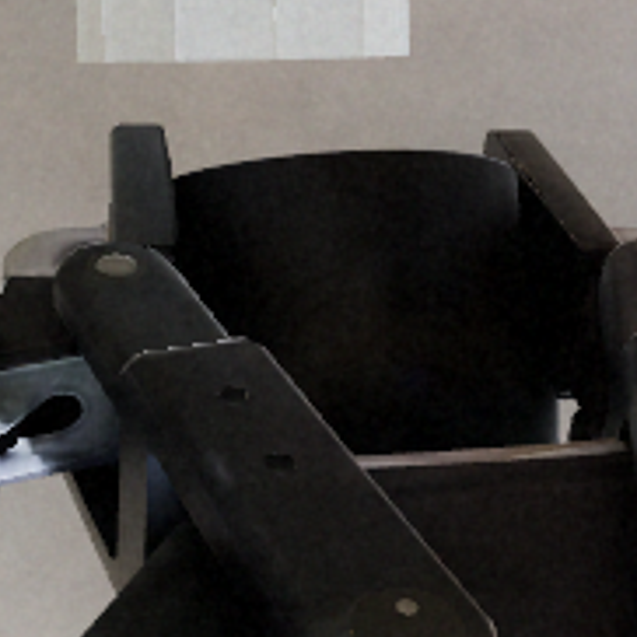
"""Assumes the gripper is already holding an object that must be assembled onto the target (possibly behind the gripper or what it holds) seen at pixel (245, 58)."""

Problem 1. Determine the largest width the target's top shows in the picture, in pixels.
331 px
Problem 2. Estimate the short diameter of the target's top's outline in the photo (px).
4 px
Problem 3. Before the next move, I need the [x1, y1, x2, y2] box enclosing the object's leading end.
[152, 147, 515, 210]
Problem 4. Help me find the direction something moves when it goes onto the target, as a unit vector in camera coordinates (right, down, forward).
[-0.02, -1.00, 0.00]
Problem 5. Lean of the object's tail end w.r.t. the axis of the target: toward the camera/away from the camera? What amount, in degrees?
Toward, 16°
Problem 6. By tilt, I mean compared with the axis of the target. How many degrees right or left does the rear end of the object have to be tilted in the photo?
2° left.
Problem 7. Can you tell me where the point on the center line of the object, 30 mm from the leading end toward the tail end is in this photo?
(346, 416)
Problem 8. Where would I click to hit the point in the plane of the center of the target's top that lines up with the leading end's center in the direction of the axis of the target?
(332, 56)
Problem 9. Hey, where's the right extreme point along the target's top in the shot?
(412, 56)
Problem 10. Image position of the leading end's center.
(333, 183)
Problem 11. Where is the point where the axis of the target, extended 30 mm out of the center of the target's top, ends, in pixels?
(249, 296)
